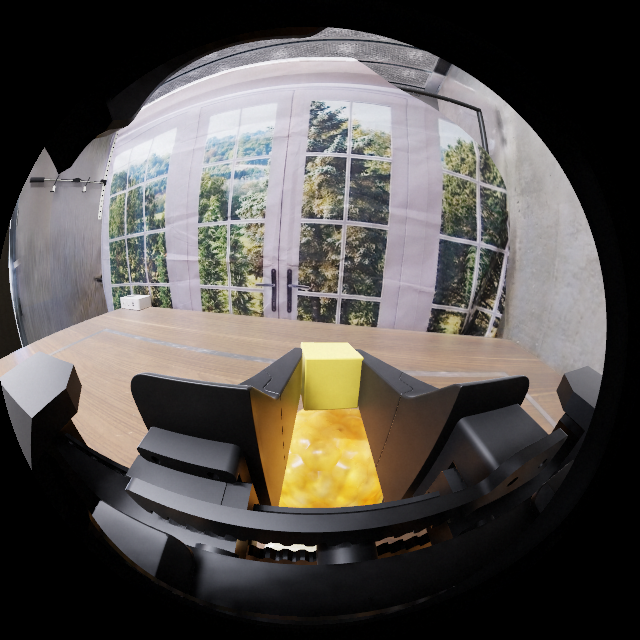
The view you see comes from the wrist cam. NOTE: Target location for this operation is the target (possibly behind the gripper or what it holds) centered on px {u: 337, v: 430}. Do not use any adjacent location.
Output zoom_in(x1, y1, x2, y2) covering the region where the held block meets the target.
zoom_in(280, 320, 420, 460)
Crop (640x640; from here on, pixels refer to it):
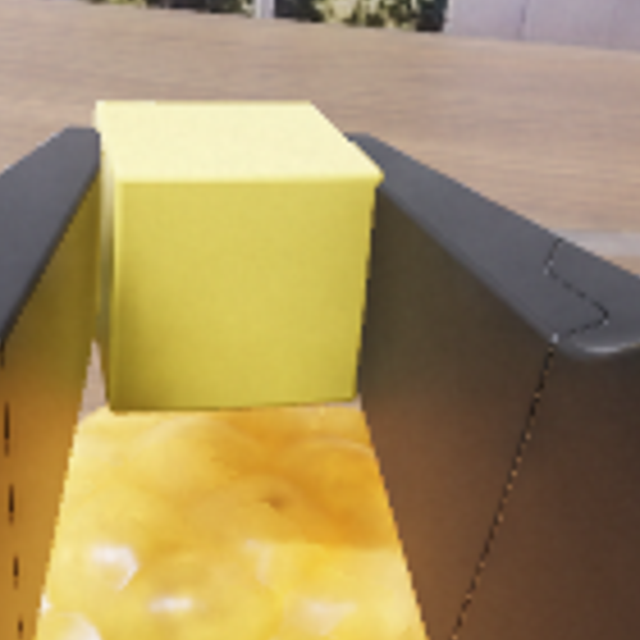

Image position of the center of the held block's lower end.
(213, 352)

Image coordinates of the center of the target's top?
(262, 506)

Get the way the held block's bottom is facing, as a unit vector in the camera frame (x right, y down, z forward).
[-0.05, 0.99, 0.16]

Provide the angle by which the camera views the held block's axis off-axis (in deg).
61

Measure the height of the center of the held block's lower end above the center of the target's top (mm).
19.2

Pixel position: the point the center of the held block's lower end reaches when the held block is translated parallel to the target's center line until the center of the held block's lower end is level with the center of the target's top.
(201, 480)

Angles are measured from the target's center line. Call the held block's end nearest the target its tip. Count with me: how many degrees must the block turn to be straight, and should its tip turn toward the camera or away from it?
7 degrees, away from the camera.

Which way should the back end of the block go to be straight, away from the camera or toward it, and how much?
Toward the camera, 7 degrees.

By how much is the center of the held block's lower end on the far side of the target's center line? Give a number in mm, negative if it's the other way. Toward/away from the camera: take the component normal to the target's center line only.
3.2

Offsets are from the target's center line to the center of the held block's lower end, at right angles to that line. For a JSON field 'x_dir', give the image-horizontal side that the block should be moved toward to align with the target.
right

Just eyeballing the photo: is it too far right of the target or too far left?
It's too far left.

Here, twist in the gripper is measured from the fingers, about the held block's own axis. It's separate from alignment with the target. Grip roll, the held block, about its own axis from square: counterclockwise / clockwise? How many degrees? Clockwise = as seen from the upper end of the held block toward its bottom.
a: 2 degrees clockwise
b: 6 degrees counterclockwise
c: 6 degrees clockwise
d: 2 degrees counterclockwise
b
